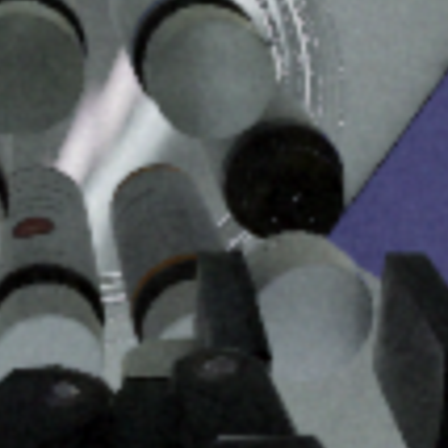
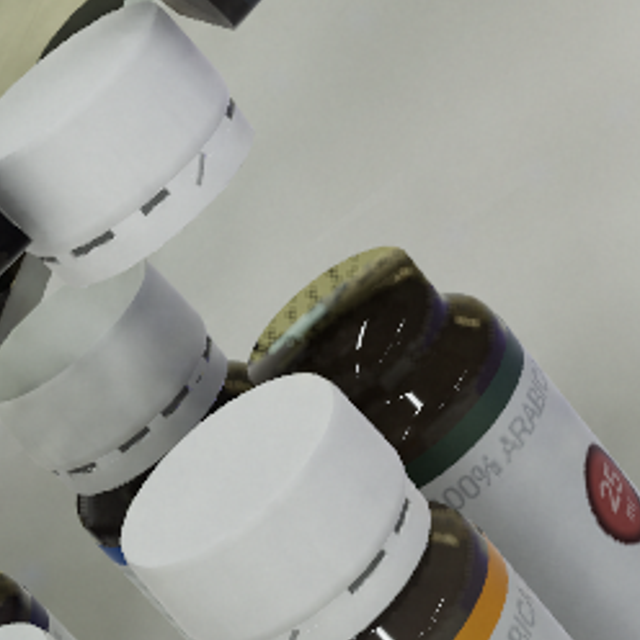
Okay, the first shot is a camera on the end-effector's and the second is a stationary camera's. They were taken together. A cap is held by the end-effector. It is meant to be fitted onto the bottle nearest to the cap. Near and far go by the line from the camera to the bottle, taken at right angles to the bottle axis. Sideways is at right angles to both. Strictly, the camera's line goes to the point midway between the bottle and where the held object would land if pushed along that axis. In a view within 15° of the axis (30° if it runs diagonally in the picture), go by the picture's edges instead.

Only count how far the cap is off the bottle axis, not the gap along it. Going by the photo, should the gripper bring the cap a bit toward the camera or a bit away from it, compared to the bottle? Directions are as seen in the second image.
A bit away from the camera, 7.7 mm.

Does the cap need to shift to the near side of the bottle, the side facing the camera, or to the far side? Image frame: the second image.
far

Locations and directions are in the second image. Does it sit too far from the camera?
No.

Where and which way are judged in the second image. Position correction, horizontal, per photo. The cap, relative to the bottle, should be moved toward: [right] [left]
Right

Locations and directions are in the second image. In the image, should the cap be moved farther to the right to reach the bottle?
Yes
